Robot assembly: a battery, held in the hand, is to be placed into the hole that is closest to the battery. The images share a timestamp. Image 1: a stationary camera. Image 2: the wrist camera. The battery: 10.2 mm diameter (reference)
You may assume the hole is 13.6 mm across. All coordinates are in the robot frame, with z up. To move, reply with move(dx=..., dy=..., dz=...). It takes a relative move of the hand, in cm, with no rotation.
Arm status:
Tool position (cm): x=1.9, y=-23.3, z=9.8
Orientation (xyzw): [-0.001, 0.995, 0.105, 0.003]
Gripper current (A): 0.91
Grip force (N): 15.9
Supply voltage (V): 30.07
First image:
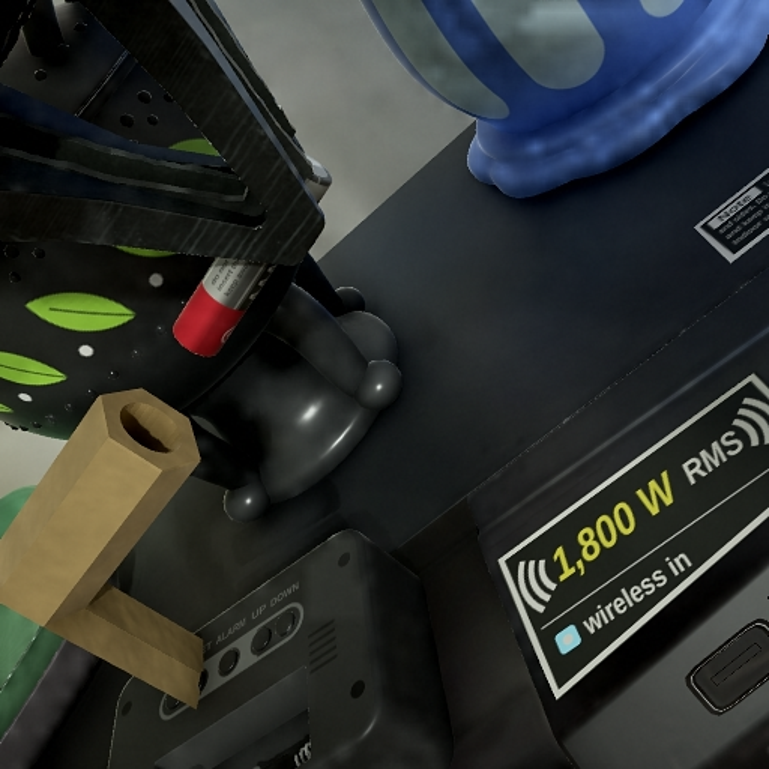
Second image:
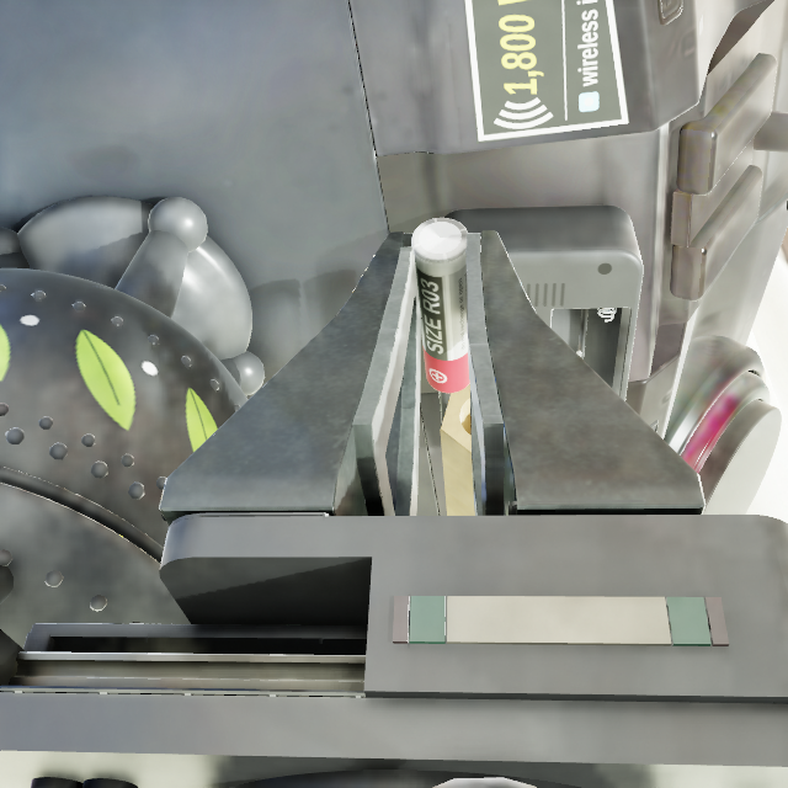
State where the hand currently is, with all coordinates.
x=1.9, y=-23.3, z=9.8
